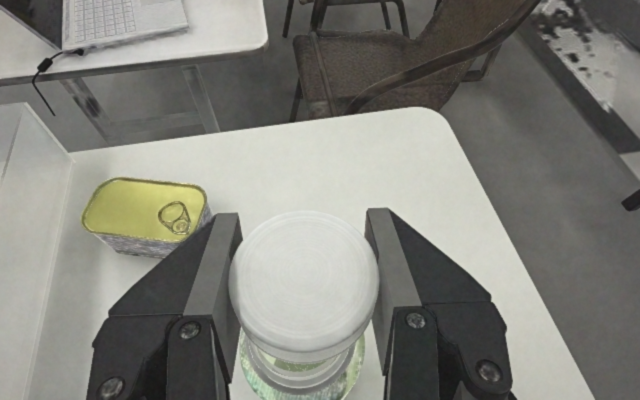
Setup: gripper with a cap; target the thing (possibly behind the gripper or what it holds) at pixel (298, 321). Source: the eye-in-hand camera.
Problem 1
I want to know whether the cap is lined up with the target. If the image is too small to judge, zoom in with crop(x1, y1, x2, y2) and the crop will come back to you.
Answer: crop(170, 170, 400, 400)
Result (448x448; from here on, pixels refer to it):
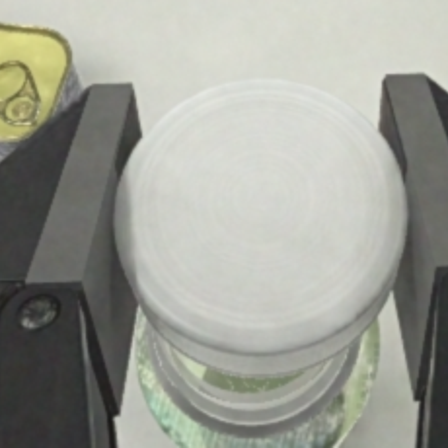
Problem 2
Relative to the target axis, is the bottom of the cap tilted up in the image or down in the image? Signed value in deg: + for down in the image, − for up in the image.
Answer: 3.3
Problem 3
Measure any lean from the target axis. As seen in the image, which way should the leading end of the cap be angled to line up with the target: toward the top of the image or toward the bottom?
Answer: top
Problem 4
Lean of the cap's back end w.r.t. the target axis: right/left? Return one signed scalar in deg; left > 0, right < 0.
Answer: -0.1
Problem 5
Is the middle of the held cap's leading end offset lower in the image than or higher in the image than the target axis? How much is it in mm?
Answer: higher, 2 mm
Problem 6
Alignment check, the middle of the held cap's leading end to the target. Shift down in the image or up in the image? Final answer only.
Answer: down
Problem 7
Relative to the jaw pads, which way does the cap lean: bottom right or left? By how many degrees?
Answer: left, 0.1°
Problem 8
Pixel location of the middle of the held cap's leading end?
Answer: (263, 230)
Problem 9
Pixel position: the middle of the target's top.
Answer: (250, 294)
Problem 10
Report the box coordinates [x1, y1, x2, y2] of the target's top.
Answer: [151, 201, 348, 404]
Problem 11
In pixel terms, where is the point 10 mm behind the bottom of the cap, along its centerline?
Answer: (261, 202)
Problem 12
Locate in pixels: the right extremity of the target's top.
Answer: (349, 294)
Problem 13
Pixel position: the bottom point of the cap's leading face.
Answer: (260, 378)
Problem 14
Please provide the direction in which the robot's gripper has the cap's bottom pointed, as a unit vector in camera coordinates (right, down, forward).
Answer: [-0.01, 0.58, 0.81]
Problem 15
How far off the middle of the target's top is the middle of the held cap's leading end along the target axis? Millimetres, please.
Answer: Hard to tell when looking along the axis: roughly 21 to 35 mm. A side view would help.
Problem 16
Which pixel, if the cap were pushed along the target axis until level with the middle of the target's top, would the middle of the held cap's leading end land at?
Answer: (268, 282)
